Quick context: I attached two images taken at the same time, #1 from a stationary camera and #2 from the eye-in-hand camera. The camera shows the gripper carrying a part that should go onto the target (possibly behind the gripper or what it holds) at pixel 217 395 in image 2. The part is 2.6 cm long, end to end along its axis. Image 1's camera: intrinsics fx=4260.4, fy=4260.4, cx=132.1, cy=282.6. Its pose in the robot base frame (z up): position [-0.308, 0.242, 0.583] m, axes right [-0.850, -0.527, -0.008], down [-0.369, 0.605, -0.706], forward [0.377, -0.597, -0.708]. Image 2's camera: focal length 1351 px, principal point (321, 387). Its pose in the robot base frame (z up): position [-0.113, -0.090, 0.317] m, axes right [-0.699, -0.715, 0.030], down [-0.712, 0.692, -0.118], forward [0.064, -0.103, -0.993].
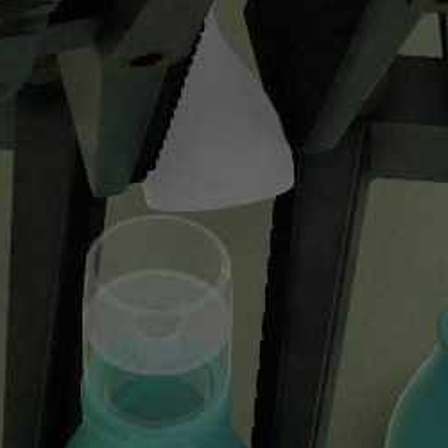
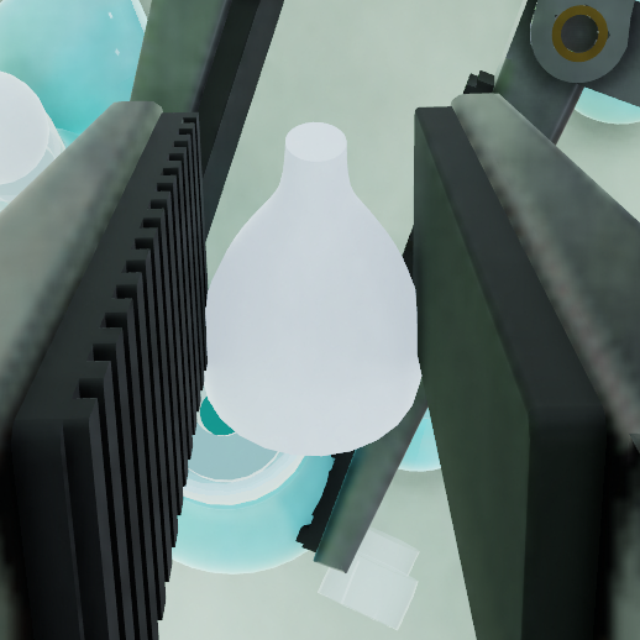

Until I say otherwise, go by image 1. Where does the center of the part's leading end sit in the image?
(220, 194)

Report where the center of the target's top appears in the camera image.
(158, 263)

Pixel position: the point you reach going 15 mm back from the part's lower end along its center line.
(204, 81)

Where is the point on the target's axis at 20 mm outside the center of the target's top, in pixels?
(157, 153)

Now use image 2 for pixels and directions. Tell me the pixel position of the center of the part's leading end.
(311, 370)

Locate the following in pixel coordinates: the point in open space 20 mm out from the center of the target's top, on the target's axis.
(206, 368)

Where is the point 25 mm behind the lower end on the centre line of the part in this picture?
(316, 152)

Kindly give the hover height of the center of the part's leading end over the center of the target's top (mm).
9.5 mm

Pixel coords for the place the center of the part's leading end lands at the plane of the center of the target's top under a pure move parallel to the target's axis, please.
(309, 383)

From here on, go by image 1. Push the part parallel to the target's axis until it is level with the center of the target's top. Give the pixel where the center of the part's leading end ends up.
(220, 245)

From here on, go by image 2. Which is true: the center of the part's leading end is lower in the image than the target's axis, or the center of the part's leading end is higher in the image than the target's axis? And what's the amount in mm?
Higher, 1.2 mm

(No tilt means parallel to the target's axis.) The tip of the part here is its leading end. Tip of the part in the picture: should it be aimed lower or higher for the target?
higher

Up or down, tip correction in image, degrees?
Up 33.7°

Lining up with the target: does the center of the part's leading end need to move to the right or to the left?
Left

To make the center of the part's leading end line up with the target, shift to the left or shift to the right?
Left

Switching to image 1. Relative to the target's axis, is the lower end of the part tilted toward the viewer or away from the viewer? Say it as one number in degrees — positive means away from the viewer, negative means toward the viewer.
-32.8

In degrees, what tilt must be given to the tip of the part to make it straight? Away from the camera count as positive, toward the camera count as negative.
+32.8°

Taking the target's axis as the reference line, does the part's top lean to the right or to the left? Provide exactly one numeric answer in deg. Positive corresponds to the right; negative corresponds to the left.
-8.1

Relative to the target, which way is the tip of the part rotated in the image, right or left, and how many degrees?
Right, 8.1 degrees
